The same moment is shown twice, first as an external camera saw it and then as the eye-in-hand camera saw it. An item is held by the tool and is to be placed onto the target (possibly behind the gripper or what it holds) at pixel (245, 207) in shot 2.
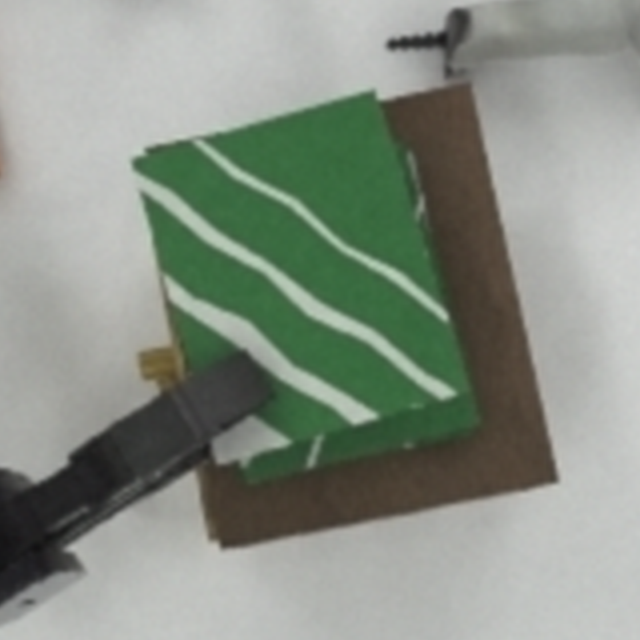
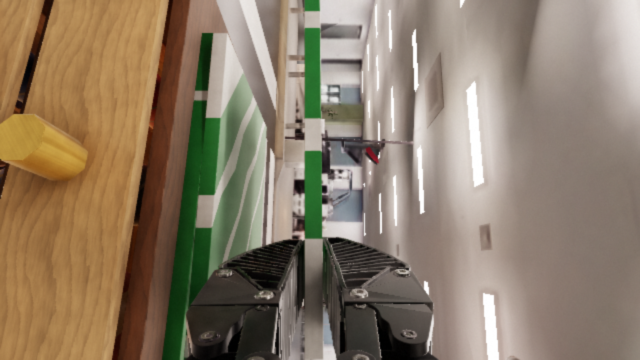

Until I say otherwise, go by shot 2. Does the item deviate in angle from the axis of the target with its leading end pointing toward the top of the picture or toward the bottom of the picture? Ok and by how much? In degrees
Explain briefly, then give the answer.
Leading end at (308, 187)
10 mm back along its center line: (326, 187)
If it were straight, that would be at (326, 187)
The difference has a component of 0.3 px toward the top of the picture
At about 1.76 px/mm, that's 0.3 / 1.76 = 0.2 mm
Its rear end leans asin(0.2 / 10) = 1° that way, so its leading end points toward the bottom of the picture
=> Down, 1 degree

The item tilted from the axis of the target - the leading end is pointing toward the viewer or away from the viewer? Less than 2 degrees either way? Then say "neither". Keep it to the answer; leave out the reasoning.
neither

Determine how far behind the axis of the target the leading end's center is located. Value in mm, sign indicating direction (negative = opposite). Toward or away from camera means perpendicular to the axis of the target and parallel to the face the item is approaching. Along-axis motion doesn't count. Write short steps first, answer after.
Shot 2: leading end at (308, 187), target at (245, 207)
Shot 1: leading end at (297, 276), target at (326, 309)
Let g be the gap along the axis, d the offset away from shot 2's camera, and s the offset downward in shot 2
s ≈ -12.3 mm
In shot 2 it looks 35.0 mm out along the axis: 0.98 g + 0.22 d + 0.01 s = 35.0
In shot 1 it looks -12.4 mm across the axis (right is positive): 0.93 d + 0.37 s = -12.4
Solving: g = 37.7 mm, d = -8.4 mm
=> -8.4

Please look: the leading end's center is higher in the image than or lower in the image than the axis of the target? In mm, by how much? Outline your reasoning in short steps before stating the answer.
Leading end at (308, 187), target at (245, 207)
Gap along the axis ≈ 37.8 mm
Pushed straight on, it lands at (242, 186)
Its miss has a component of 21.2 px toward the top of the picture
Scale that way ≈ 1.73 px/mm
Offset = 21.2 / 1.73 = 12.3 mm
=> Higher, 12.3 mm

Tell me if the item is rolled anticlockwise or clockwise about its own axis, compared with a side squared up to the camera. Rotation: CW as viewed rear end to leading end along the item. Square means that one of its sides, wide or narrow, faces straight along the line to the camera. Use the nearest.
Clockwise

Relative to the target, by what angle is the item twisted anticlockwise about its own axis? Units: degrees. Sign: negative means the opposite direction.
2
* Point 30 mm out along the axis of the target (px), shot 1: (325, 295)
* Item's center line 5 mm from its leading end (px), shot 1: (297, 273)
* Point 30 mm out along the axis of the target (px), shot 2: (295, 208)
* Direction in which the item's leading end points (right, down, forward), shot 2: [-1.00, 0.01, 0.00]
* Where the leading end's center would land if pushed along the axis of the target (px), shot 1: (300, 295)

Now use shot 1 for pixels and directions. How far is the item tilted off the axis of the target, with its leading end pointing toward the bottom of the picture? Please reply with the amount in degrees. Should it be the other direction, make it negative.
1

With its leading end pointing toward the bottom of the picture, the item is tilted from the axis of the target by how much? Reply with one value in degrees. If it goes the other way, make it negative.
1

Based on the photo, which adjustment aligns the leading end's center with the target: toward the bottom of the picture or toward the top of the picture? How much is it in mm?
Down, 7.5 mm

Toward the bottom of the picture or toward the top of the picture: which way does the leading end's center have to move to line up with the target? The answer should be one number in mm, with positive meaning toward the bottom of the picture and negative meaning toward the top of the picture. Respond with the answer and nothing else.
7.5
